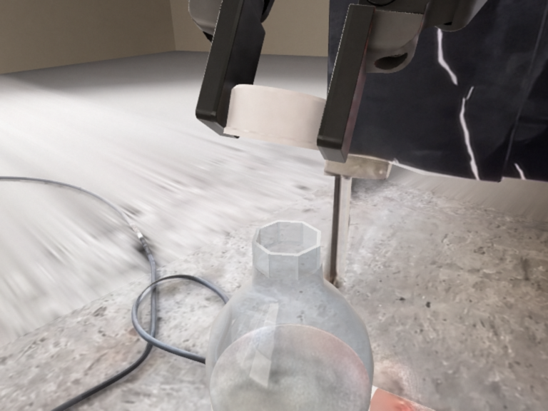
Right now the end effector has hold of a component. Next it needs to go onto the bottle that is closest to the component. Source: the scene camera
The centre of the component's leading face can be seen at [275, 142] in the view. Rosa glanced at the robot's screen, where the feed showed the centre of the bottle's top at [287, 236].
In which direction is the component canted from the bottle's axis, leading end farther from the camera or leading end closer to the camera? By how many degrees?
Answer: 16.9 degrees closer

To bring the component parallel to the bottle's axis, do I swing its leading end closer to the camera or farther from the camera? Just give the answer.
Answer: farther

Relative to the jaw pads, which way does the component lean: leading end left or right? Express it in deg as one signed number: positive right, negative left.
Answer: 0.4

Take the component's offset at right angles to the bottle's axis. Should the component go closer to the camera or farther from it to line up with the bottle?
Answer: Farther

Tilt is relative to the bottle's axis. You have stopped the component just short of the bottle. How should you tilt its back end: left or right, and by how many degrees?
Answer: Left, 10.8°

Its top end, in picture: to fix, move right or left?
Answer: left

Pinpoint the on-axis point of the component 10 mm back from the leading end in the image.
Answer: [281, 108]

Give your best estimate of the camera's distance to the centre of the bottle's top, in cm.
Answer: 14.4 cm

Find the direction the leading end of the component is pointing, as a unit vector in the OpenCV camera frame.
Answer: [-0.17, 0.97, 0.17]

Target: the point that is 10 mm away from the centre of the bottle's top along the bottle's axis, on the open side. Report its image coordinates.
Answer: [286, 212]

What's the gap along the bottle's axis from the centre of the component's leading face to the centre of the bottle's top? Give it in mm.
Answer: 38 mm
